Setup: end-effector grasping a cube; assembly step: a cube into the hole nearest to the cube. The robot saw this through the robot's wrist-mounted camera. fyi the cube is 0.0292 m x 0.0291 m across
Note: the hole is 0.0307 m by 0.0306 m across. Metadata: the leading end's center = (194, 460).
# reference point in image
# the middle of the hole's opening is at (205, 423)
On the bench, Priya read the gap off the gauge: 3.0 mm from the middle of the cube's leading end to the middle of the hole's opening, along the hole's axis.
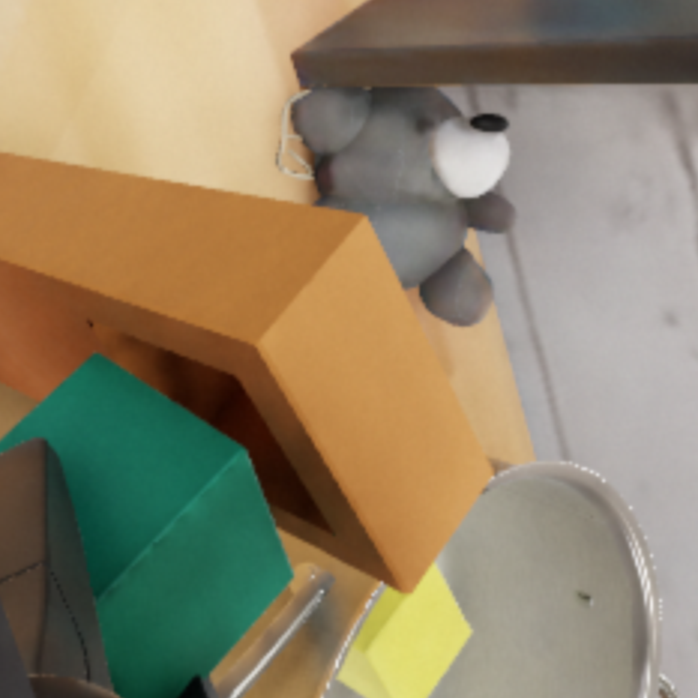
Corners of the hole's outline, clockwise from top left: (85, 318), (236, 376), (336, 536), (181, 458)
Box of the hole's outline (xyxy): [85, 318, 336, 536]
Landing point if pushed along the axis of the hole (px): (208, 444)
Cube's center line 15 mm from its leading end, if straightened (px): (125, 544)

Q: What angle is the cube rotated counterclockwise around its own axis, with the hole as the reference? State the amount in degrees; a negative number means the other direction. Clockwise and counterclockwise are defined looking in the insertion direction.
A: -11

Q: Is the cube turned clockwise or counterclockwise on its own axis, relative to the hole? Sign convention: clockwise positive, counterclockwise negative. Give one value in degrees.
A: 11

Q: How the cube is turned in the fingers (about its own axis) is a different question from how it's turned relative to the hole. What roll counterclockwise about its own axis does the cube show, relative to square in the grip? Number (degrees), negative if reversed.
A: -14

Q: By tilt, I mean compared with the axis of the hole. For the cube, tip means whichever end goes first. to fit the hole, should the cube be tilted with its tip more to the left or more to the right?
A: left

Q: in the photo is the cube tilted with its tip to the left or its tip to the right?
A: right

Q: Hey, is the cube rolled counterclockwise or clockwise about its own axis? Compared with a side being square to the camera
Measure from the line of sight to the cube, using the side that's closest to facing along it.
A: Counterclockwise

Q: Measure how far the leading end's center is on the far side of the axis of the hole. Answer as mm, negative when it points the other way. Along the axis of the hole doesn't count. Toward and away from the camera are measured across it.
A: 6.7
